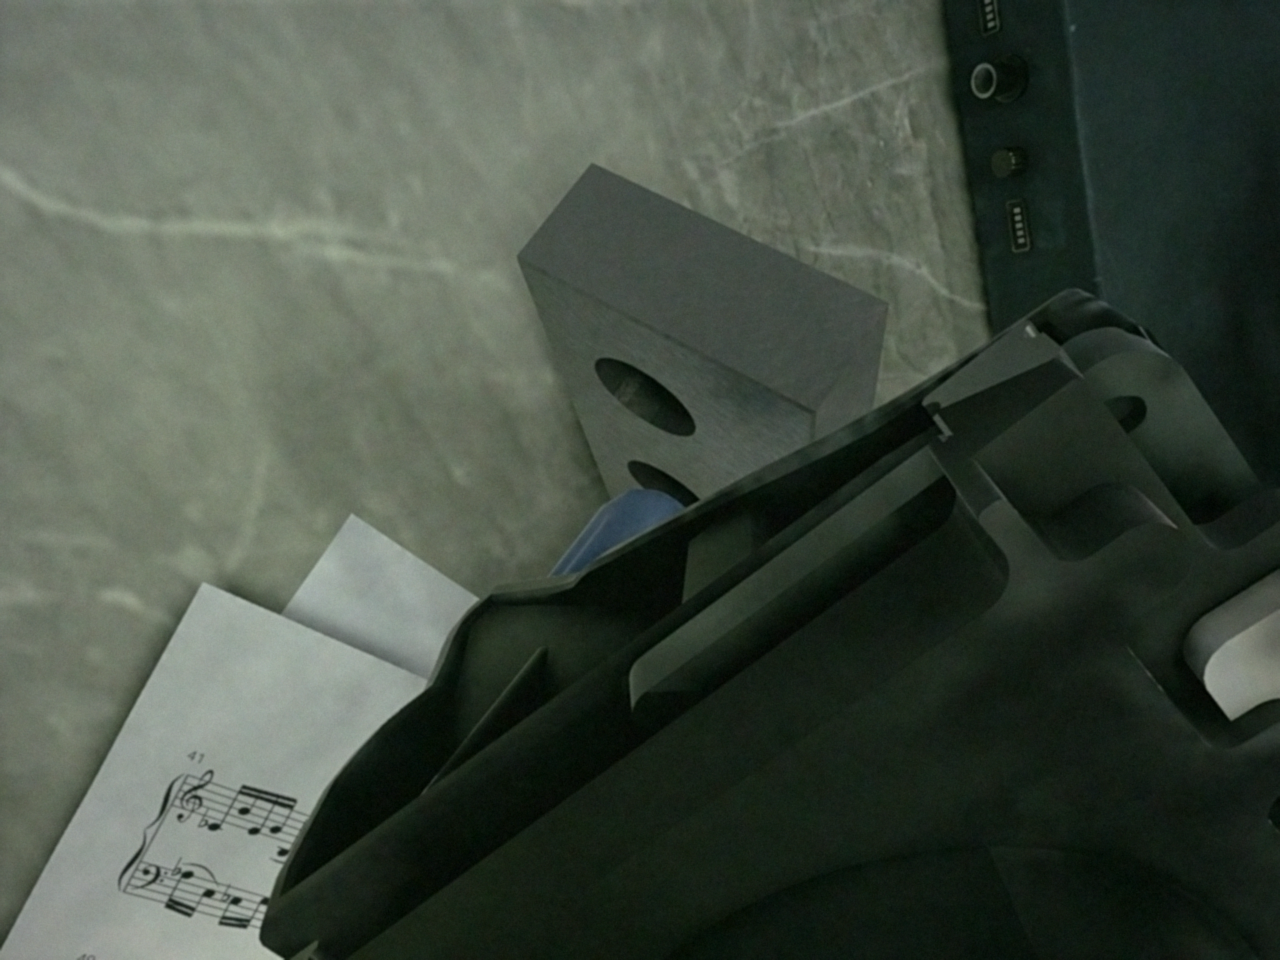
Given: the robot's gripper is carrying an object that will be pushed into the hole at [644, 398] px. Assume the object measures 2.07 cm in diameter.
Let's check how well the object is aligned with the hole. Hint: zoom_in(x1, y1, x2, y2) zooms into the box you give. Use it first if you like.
zoom_in(500, 240, 940, 680)
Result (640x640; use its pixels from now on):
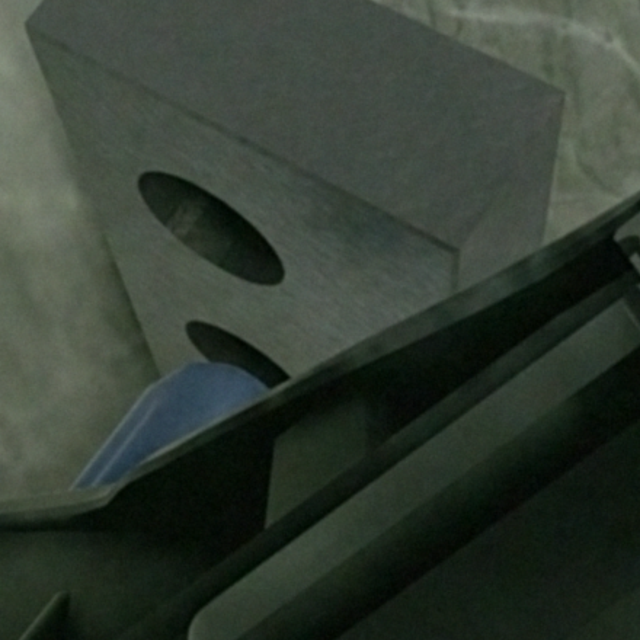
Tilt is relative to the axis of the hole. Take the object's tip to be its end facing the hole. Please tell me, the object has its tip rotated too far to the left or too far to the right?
Too far to the right.
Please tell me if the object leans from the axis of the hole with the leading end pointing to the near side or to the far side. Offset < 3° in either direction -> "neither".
neither
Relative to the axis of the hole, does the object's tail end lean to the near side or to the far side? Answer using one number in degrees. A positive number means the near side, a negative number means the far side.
2
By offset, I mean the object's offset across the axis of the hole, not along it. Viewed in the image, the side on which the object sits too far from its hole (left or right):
Right
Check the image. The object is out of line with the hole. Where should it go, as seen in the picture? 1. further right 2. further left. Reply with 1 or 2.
2
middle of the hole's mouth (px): [210, 229]
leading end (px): [251, 390]
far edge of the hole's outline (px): [197, 254]
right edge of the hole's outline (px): [282, 281]
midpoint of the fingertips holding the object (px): [114, 574]
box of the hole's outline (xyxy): [138, 170, 285, 285]
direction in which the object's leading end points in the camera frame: [0.58, -0.76, 0.30]
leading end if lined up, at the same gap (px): [145, 319]
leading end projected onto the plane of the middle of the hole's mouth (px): [315, 299]
